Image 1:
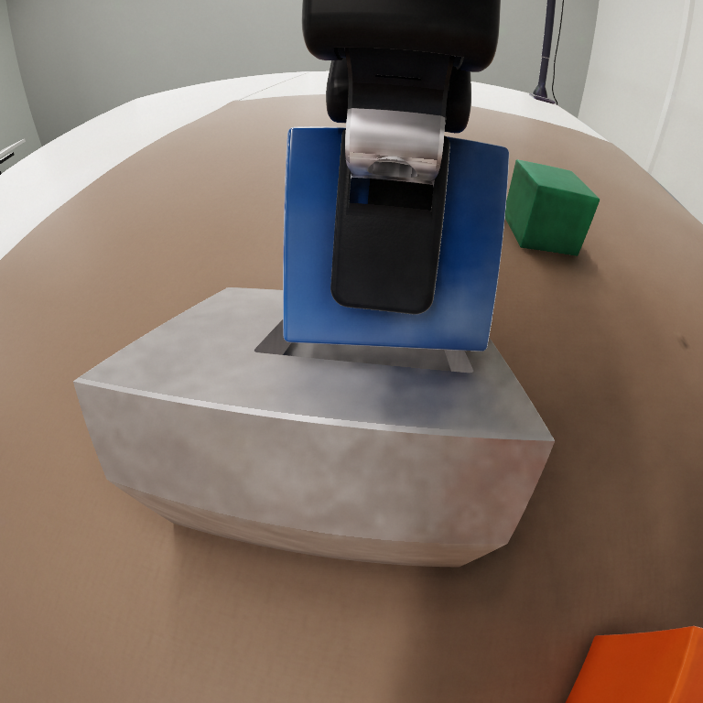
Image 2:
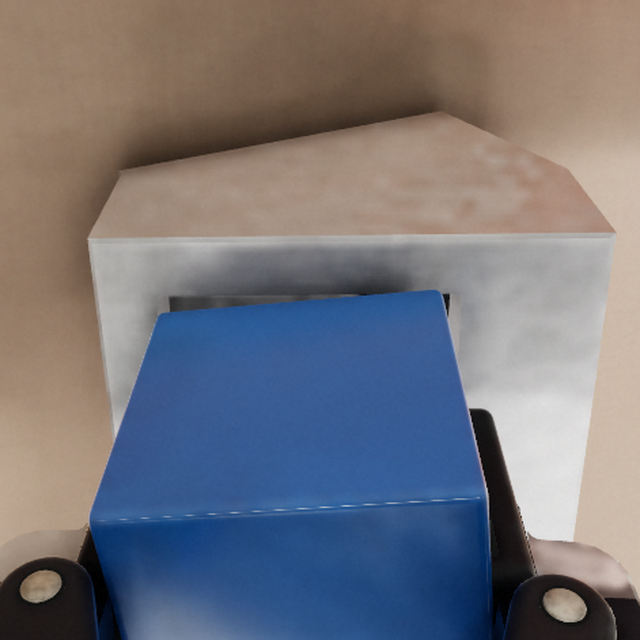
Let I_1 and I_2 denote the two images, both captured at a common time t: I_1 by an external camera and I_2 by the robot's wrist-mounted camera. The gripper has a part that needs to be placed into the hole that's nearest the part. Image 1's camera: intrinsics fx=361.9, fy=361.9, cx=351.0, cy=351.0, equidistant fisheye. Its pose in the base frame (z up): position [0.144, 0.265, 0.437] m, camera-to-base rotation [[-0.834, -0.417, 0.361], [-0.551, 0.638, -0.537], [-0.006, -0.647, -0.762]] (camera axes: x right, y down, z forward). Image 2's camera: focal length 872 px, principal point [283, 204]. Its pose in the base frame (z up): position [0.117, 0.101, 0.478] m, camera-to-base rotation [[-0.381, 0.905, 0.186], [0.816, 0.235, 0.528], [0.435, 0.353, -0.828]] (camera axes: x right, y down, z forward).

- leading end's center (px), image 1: [380, 319]
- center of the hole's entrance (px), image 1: [369, 326]
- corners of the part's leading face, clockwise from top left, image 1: [307, 297], [442, 304], [488, 353], [282, 344]
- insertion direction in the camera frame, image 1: [-0.06, 0.92, 0.39]
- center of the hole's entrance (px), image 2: [310, 420]
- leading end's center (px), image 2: [313, 414]
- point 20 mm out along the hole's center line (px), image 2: [310, 496]
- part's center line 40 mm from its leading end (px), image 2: [307, 594]
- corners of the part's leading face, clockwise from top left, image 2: [156, 309], [441, 285], [455, 510], [202, 525]
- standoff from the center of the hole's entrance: 2.7 mm
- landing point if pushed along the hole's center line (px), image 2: [313, 405]
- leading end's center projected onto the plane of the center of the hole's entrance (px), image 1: [380, 327]
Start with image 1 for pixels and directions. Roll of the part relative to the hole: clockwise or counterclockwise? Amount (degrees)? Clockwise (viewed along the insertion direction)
counterclockwise, 6°
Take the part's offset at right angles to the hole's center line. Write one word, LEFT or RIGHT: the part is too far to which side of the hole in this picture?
RIGHT
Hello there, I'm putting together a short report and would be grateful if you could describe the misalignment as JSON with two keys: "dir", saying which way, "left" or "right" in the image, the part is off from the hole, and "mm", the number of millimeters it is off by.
{"dir": "right", "mm": 3.3}
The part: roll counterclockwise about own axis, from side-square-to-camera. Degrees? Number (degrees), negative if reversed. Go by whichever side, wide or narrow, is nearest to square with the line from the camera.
+5
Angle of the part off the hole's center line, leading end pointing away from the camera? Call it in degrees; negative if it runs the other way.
-2
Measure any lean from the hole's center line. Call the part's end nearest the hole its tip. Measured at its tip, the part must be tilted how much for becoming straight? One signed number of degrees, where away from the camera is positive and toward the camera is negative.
+2°
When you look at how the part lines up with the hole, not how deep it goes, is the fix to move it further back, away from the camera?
Yes
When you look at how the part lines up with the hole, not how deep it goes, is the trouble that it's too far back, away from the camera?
No
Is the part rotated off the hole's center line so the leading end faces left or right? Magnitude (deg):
right, 1°
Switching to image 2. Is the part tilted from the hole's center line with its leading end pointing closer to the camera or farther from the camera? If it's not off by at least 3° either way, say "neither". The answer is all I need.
neither
